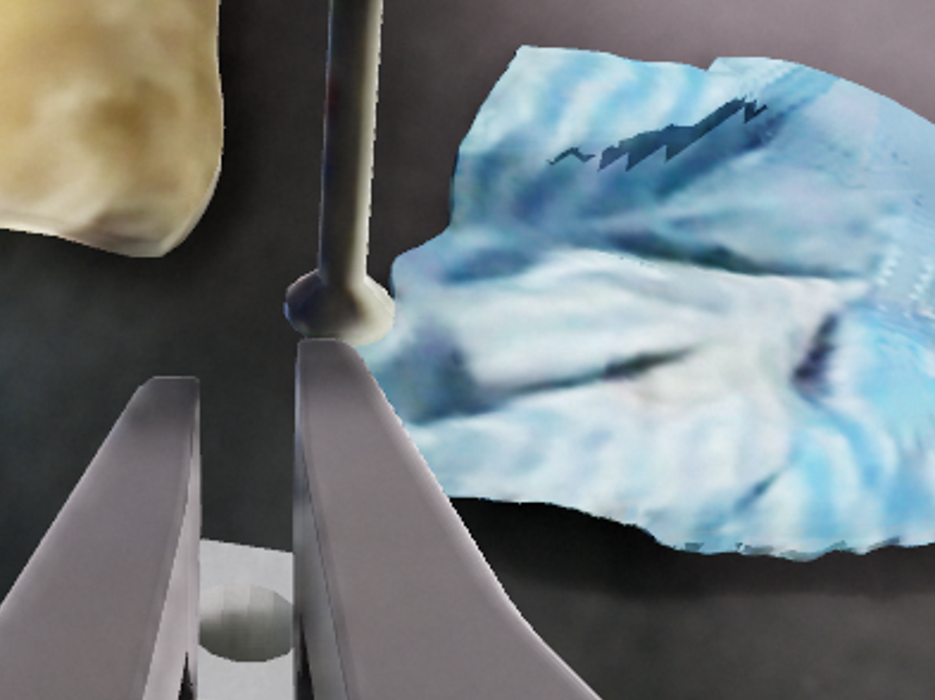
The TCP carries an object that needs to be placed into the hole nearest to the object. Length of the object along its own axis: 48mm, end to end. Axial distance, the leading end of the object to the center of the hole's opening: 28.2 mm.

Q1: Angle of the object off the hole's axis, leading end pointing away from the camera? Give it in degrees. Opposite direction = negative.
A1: 1
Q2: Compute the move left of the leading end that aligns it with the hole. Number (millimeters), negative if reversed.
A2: 4.9
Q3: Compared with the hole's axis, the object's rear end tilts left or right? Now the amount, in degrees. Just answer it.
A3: 0°
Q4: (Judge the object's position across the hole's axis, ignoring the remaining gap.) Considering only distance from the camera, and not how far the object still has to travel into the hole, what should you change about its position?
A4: Move it closer to the camera
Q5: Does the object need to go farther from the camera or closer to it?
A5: Closer to the camera, by 2.9 mm.
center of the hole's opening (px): (243, 622)
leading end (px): (338, 318)
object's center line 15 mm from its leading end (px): (355, 146)
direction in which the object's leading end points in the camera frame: [-0.06, 0.88, 0.48]
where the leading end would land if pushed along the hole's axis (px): (308, 601)
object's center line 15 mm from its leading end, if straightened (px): (357, 145)
